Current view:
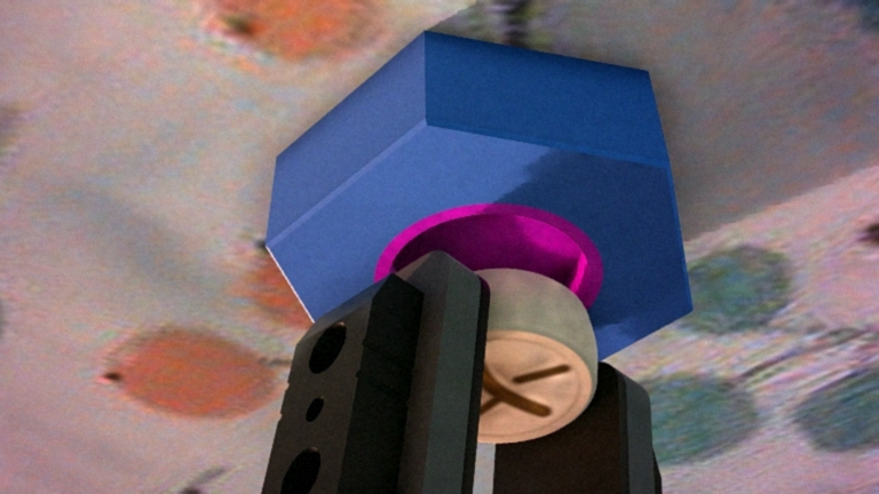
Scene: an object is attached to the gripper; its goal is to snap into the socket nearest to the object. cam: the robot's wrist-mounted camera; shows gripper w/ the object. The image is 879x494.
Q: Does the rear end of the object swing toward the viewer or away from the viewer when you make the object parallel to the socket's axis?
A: away
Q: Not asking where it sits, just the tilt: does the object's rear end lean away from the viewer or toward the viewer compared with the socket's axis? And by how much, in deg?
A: toward, 4°
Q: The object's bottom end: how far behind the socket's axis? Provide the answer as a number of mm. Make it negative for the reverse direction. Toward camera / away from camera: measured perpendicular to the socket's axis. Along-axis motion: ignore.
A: +6
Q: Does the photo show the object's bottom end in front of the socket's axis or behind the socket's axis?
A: behind
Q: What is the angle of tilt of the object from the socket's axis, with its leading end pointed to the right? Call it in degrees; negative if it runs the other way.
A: +1
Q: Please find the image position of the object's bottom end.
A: (497, 329)
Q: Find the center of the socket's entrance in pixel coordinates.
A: (488, 282)
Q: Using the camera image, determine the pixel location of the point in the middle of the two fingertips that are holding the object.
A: (491, 389)
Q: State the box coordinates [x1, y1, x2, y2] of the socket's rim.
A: [388, 214, 588, 341]
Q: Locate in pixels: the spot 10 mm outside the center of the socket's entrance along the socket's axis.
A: (492, 344)
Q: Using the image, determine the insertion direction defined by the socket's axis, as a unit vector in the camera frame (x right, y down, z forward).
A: [-0.02, -0.75, 0.66]
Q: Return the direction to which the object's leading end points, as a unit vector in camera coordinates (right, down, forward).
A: [0.00, -0.70, 0.71]
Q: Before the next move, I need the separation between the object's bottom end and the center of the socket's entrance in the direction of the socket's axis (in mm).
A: 3 mm
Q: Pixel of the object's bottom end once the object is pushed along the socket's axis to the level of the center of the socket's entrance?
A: (496, 310)
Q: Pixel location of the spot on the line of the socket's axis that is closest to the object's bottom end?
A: (489, 301)
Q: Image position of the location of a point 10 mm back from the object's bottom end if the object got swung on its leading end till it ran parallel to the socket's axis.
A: (502, 392)
